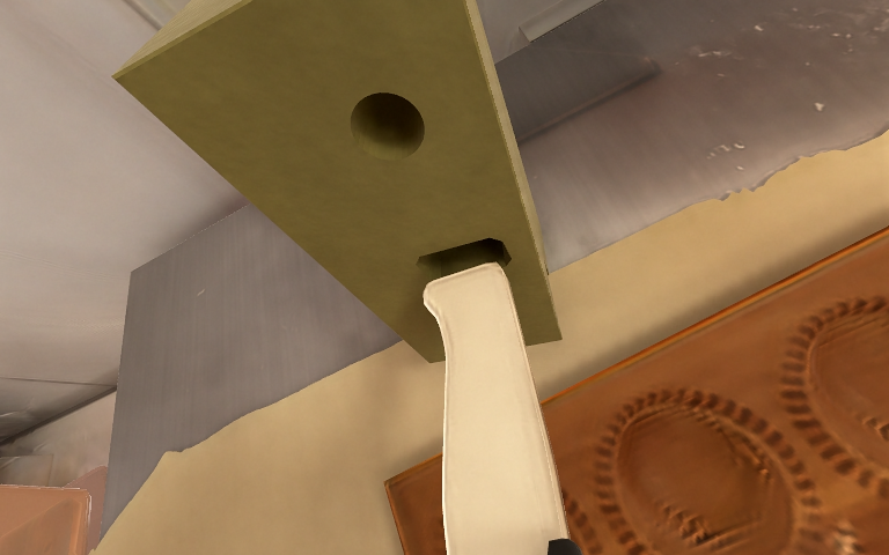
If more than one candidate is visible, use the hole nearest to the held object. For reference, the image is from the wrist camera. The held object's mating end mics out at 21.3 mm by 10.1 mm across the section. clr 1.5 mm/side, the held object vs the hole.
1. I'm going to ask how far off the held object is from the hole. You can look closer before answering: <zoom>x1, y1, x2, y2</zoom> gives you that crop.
<zoom>280, 85, 750, 555</zoom>
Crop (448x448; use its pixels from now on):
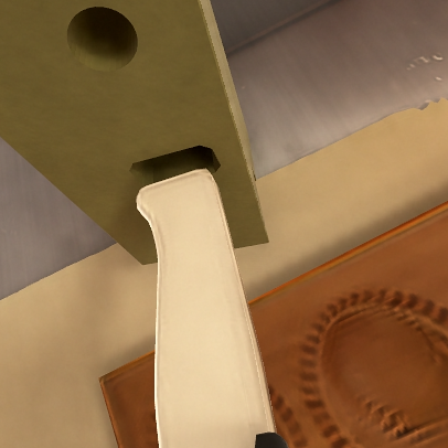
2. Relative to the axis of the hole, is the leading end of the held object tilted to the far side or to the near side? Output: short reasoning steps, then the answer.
If it were straight, the held object would be seen about 55° from end-on
It's seen about 48° from end-on
Its rear end leans 55 - 48 = 7° to the near side, so its leading end points to the far side
Final answer: Far side
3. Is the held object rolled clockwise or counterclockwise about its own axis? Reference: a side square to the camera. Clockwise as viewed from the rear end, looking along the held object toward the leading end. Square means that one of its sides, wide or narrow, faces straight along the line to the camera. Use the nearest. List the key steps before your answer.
Across its leading end, its midline runs from x=143, y=194 to x=211, y=173
Square to the camera, that would run from x=140, y=188 to x=213, y=179
So it's rolled about 15° counterclockwise
Final answer: Counterclockwise
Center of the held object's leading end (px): x=176, y=184
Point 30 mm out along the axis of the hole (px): x=181, y=271
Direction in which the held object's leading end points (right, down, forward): [-0.06, -0.74, 0.67]
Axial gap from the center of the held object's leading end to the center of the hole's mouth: 5.5 mm
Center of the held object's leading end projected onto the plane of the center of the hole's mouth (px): x=175, y=167
